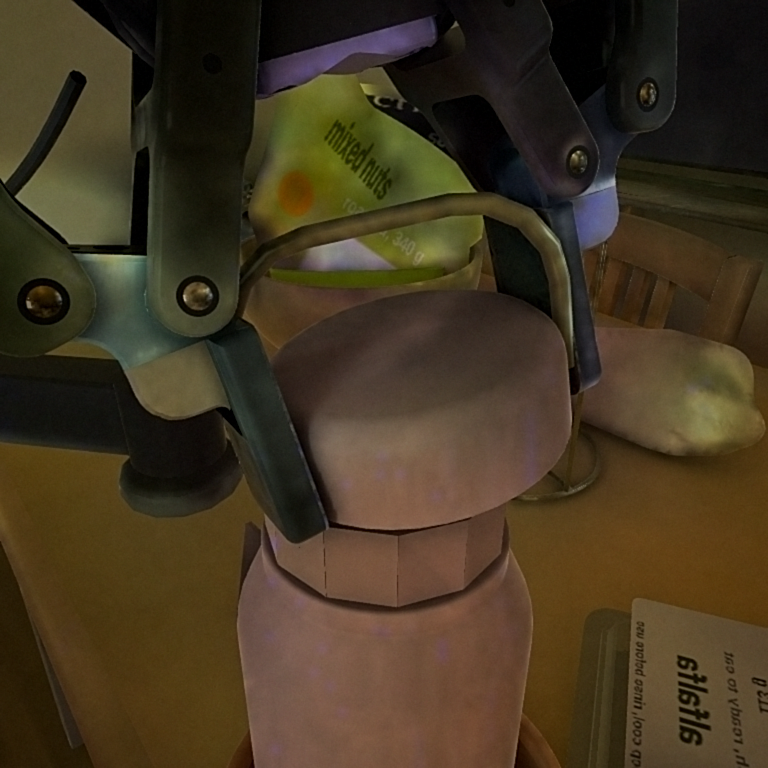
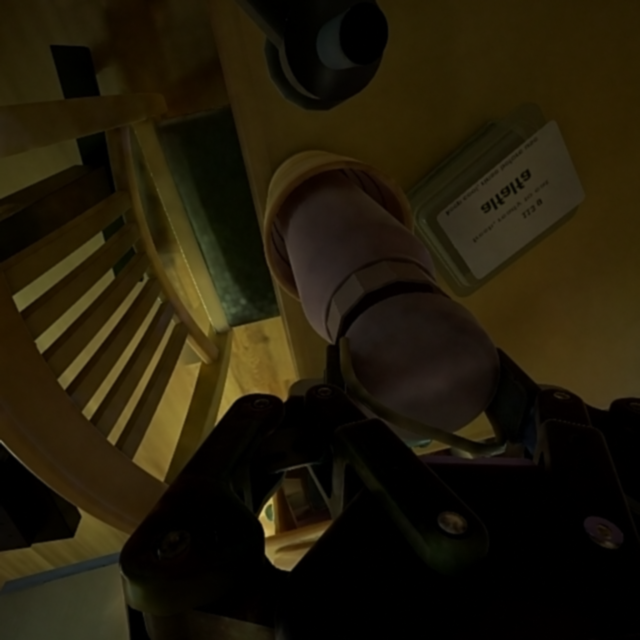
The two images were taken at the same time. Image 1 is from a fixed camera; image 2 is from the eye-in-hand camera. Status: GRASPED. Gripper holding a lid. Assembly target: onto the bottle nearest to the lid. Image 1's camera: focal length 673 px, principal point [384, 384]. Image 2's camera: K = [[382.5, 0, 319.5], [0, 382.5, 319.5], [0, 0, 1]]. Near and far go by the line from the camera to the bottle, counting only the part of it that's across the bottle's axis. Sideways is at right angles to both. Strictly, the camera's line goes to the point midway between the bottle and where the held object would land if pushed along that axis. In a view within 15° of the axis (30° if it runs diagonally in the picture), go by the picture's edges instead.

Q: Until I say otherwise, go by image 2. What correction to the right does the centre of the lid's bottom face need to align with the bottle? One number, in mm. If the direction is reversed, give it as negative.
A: -0.2

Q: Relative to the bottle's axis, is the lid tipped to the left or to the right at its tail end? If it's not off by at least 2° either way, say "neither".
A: Left

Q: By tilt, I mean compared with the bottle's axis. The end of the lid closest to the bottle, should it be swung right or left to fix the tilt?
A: It should be swung left.

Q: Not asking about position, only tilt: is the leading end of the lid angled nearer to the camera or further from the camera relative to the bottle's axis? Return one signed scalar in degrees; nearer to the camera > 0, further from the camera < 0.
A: -9

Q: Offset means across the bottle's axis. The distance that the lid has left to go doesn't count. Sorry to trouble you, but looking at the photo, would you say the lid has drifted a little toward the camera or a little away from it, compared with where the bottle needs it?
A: away

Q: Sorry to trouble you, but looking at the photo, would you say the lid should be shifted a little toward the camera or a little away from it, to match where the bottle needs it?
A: toward

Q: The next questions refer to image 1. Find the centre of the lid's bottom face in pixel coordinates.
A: [420, 430]

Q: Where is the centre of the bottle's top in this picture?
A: [385, 454]

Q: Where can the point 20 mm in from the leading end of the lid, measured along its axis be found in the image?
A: [402, 343]

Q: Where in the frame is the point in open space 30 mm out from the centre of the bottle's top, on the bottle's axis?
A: [386, 323]

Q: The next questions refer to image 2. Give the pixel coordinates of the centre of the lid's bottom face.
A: [411, 357]

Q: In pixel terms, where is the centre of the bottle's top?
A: [396, 334]

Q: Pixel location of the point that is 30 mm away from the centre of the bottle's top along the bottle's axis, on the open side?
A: [424, 380]

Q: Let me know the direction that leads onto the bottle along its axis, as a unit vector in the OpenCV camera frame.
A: [-0.17, -0.51, 0.84]

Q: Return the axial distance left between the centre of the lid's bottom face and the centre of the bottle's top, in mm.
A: 8.1

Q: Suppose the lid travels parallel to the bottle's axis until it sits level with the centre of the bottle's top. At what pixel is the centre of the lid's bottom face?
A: [404, 346]

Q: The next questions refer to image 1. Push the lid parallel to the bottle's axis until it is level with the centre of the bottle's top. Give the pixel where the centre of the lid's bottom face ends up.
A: [419, 464]
